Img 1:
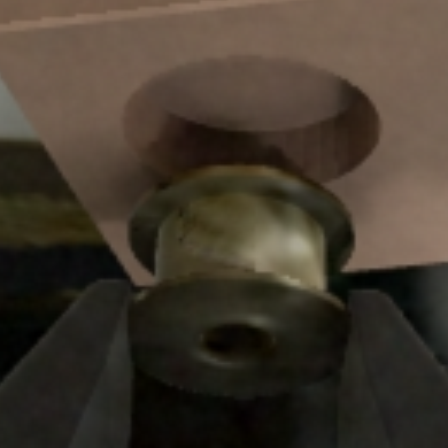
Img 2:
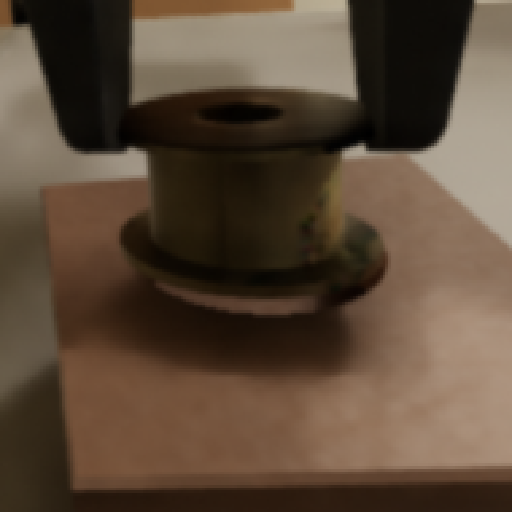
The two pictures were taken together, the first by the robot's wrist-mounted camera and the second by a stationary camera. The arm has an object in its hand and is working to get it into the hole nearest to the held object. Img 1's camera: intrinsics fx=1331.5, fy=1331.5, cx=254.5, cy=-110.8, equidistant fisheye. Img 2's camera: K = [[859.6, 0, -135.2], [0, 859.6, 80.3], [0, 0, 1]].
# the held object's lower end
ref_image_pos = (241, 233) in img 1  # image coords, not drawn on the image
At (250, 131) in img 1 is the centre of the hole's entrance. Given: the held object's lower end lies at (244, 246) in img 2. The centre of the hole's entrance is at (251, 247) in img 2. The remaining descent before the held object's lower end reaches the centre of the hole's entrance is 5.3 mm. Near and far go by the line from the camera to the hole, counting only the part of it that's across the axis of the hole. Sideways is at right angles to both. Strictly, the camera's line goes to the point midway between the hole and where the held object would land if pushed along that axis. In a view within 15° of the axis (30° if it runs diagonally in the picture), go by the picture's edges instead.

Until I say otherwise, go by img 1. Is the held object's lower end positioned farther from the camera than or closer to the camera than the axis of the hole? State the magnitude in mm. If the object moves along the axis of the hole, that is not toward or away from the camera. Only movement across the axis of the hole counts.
Farther, 9.2 mm

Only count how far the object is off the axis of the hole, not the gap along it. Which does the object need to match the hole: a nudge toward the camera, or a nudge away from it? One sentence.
It needs a nudge toward the camera.

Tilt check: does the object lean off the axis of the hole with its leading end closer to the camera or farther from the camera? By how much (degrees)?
Farther, 7°

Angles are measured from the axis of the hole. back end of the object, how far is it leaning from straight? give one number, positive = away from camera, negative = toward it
-7°

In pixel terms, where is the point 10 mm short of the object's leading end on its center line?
(238, 327)

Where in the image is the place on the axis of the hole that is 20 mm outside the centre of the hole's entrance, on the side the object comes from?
(244, 343)

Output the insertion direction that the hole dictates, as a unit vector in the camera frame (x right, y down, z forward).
[0.02, -0.74, 0.67]

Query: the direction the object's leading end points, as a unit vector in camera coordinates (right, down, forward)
[0.02, -0.65, 0.76]

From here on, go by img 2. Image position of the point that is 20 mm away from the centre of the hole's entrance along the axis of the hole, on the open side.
(243, 49)

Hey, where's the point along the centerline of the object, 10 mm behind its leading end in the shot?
(239, 133)

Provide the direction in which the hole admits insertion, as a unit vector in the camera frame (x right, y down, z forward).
[0.17, 0.94, 0.29]

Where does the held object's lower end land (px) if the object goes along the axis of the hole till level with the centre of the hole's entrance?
(246, 299)

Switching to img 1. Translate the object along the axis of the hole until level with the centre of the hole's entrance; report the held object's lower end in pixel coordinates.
(243, 183)

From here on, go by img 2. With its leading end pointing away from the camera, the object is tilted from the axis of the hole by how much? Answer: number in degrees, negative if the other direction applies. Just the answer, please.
-7

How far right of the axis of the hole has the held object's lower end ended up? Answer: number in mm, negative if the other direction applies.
-0.5
